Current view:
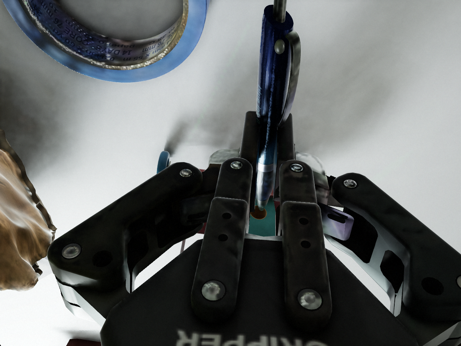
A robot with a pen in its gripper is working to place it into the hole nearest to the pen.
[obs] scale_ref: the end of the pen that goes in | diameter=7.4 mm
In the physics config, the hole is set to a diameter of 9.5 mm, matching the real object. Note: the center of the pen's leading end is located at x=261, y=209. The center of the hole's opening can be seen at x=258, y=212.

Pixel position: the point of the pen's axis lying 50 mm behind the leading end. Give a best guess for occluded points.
x=266, y=156
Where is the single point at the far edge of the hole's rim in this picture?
x=260, y=206
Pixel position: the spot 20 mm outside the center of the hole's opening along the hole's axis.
x=265, y=191
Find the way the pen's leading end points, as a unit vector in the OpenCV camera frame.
[0.01, 0.56, 0.83]
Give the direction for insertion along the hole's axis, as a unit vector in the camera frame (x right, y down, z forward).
[-0.14, 0.65, 0.75]
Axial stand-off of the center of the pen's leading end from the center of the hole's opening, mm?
10.7 mm
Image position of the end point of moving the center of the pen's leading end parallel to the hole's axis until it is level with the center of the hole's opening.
x=257, y=219
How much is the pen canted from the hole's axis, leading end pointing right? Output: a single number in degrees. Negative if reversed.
6.4
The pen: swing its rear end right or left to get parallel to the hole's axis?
right
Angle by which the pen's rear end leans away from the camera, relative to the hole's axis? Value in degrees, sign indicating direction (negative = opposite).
-9.1
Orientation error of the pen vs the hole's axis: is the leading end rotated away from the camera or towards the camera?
away
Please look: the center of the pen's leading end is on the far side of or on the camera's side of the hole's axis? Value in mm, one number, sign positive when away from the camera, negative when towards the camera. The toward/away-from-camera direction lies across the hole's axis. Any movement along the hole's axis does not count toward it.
-5.2
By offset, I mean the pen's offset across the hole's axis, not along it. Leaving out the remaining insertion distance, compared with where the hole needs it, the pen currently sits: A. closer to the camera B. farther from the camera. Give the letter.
A
